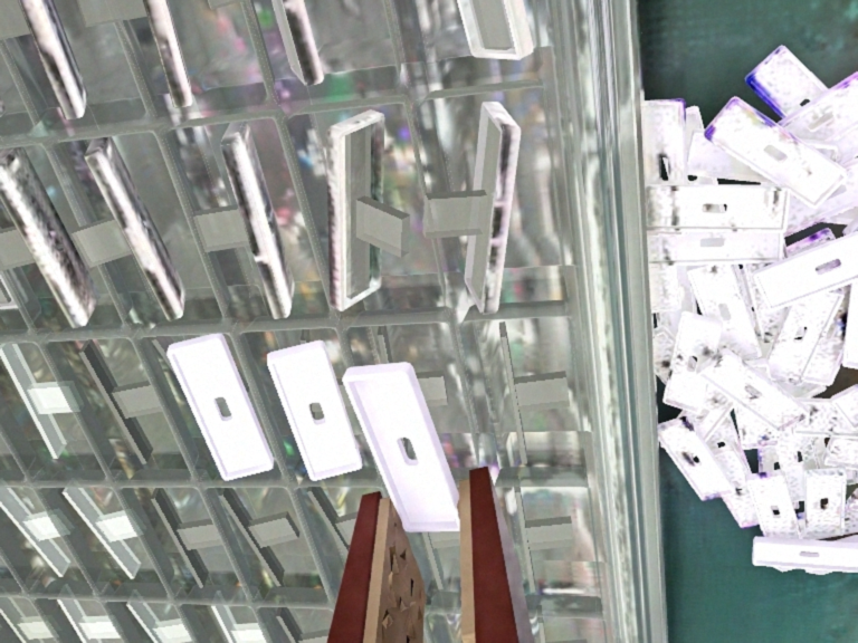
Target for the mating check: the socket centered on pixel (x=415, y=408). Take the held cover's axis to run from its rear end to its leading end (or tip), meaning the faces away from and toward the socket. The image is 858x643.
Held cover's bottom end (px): [410, 445]
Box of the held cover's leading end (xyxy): [346, 359, 469, 520]
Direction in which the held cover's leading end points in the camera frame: [0.25, -0.55, 0.80]
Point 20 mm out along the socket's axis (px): [394, 477]
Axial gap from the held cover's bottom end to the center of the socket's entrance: 2.32 cm
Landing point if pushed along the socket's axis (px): [433, 365]
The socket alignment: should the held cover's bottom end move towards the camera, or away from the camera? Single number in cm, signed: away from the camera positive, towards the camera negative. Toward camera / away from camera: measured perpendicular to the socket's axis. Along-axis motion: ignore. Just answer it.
1.21
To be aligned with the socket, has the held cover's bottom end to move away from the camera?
Yes
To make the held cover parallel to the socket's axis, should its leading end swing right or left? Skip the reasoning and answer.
Left
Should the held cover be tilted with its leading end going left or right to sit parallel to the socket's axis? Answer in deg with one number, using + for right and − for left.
-4
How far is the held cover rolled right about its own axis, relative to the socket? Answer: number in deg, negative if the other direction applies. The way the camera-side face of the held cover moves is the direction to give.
-6
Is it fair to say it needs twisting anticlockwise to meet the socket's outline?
No
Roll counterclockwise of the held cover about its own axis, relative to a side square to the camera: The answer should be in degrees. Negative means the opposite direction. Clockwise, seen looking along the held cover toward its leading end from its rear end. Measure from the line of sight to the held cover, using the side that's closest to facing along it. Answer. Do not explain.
34
